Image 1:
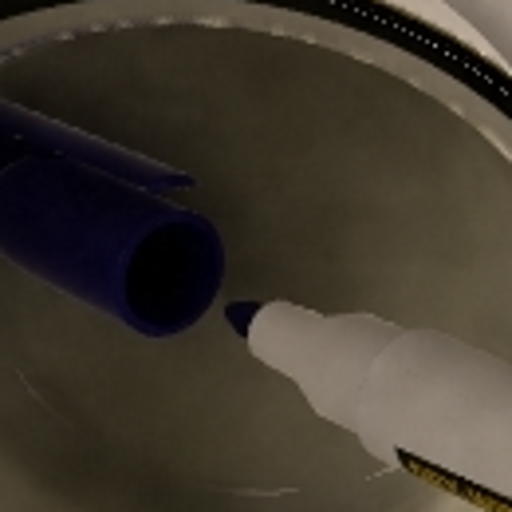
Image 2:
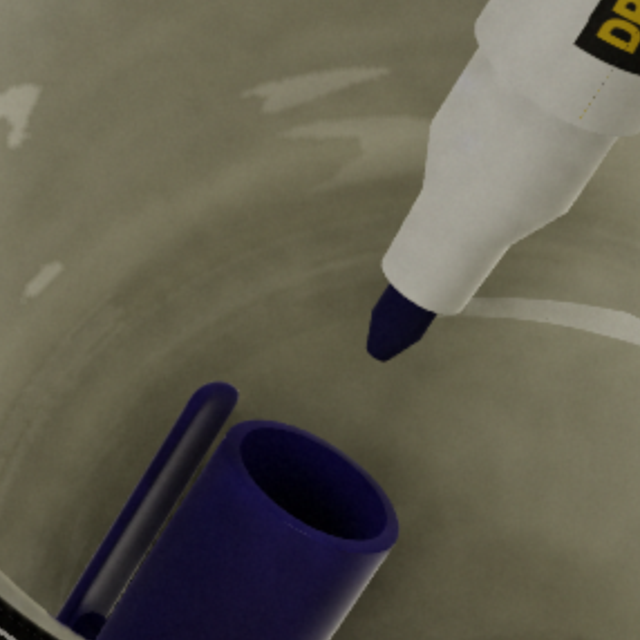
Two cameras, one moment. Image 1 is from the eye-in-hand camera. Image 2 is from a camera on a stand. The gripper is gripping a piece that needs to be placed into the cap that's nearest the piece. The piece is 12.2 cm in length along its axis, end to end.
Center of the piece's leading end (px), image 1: [228, 309]
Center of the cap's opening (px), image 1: [172, 274]
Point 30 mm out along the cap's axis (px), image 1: [349, 360]
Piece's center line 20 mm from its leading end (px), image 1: [352, 367]
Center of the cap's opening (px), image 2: [313, 484]
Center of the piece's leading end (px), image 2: [374, 358]
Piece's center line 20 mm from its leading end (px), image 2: [504, 159]
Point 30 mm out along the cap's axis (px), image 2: [506, 191]
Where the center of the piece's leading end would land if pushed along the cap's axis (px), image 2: [290, 484]
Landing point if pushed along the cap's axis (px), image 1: [154, 273]

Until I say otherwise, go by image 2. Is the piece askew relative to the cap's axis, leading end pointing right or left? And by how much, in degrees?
0°

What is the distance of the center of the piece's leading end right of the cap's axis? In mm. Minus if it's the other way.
-1.5

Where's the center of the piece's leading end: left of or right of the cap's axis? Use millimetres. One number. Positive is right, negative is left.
-1.5

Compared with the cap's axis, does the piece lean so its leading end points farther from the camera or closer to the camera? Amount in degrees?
0°

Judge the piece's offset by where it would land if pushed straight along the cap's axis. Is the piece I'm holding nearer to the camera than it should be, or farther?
It's nearer than it should be.
